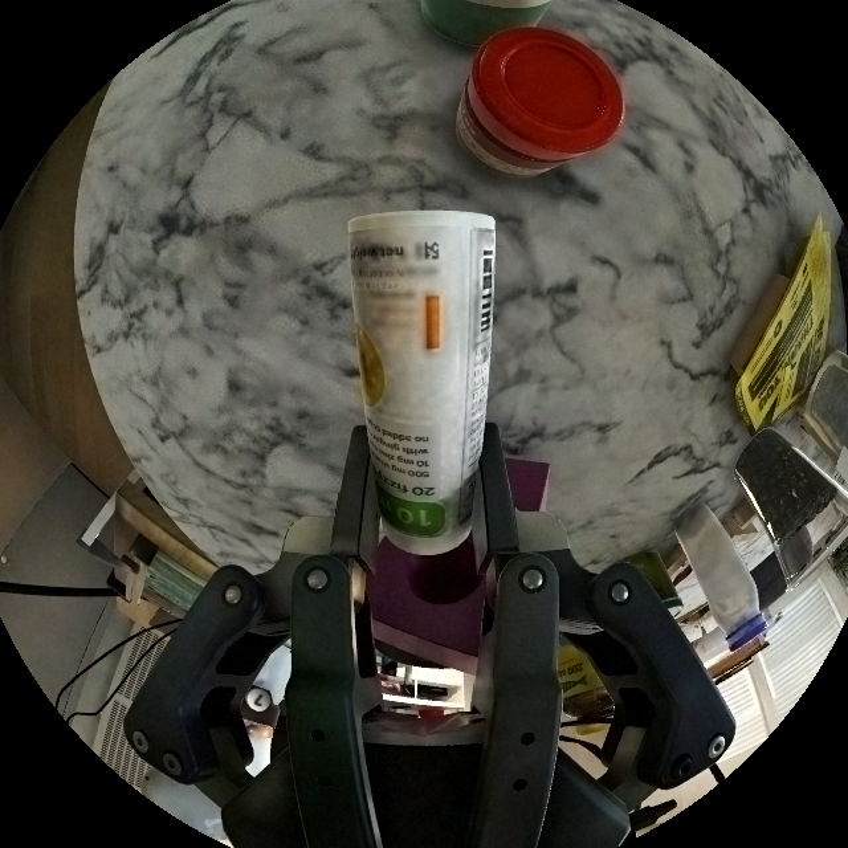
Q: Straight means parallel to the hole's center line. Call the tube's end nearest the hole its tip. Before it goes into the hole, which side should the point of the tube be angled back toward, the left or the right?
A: It should be angled back toward the right.
